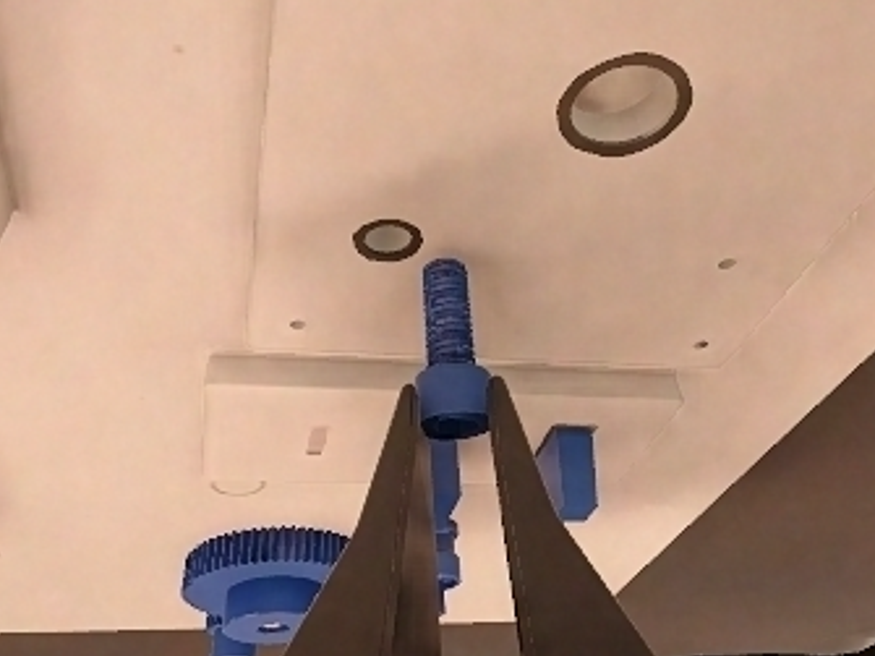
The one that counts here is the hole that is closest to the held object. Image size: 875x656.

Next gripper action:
Swing the held object's back end 6° towards the camera, pivoting on its leading end. Shift the held object 10 mm left and 6 mm towards the camera. Then slide it straight in.
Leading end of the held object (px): (444, 269)
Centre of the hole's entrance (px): (388, 241)
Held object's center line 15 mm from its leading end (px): (450, 347)
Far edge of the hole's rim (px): (389, 256)
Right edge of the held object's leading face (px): (467, 268)
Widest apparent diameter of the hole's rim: 48 px
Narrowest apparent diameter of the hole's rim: 30 px
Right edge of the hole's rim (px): (412, 239)
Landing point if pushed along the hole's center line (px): (443, 256)
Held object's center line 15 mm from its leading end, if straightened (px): (452, 342)
